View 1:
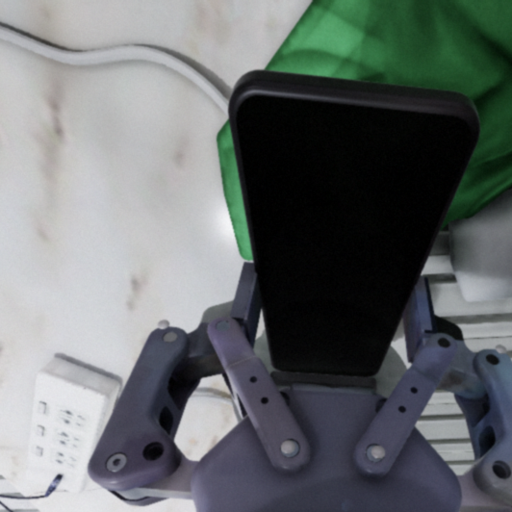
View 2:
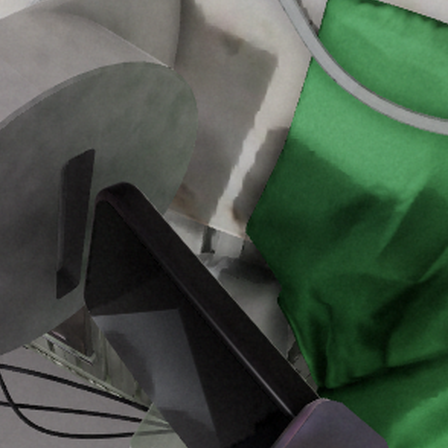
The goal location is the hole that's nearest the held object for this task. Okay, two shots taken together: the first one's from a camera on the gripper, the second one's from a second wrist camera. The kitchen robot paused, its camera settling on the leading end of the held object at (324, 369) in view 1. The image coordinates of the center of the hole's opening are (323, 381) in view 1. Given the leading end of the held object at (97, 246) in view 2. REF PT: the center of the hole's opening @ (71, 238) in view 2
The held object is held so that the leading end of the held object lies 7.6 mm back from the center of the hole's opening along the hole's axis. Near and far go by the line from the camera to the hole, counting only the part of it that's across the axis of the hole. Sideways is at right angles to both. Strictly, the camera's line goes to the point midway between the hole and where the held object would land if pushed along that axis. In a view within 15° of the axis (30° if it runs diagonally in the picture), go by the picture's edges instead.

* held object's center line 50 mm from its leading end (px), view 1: (329, 331)
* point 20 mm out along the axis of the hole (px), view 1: (325, 364)
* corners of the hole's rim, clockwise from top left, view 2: (61, 163), (96, 146), (79, 285), (56, 301)
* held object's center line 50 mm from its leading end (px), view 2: (188, 368)
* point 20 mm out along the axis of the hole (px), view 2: (112, 278)
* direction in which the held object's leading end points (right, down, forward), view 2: [-0.58, -0.65, 0.49]
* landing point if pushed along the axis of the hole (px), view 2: (82, 232)
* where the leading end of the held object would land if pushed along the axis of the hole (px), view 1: (324, 376)
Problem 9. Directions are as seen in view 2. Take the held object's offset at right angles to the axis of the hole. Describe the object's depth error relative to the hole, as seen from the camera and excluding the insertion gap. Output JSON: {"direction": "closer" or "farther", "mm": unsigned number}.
{"direction": "farther", "mm": 2.4}
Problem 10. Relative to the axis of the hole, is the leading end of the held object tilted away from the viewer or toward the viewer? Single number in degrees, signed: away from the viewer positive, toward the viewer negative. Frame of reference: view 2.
4
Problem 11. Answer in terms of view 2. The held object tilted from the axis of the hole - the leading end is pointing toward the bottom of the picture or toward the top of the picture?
up
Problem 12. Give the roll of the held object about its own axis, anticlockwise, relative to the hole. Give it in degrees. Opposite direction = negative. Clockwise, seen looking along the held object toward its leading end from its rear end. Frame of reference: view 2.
1
